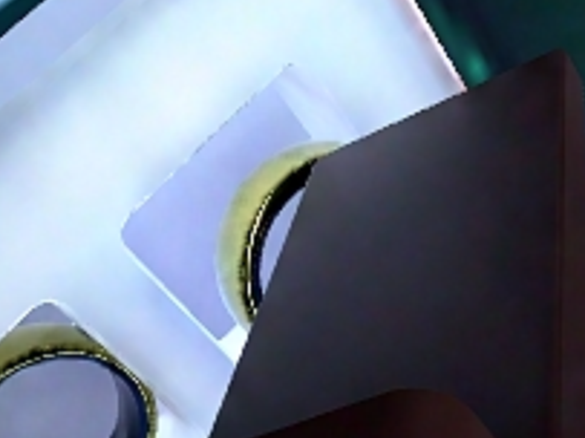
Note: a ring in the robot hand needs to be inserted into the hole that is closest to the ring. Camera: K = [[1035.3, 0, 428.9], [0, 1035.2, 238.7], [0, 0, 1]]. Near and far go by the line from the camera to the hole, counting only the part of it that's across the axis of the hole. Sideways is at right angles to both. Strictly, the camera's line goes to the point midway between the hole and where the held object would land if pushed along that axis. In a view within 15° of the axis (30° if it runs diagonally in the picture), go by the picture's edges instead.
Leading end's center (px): [316, 246]
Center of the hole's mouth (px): [280, 228]
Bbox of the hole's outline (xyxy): [112, 54, 418, 388]
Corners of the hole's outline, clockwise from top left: [112, 233], [299, 54], [418, 223], [263, 388]
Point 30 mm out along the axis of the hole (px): [445, 315]
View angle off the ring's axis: 31°
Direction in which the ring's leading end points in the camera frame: [-0.55, -0.23, 0.81]
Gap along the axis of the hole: 7.1 mm
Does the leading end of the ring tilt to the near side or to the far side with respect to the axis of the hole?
Far side
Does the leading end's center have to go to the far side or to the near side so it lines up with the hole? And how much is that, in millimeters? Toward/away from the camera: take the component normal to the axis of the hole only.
Near side, 0.4 mm
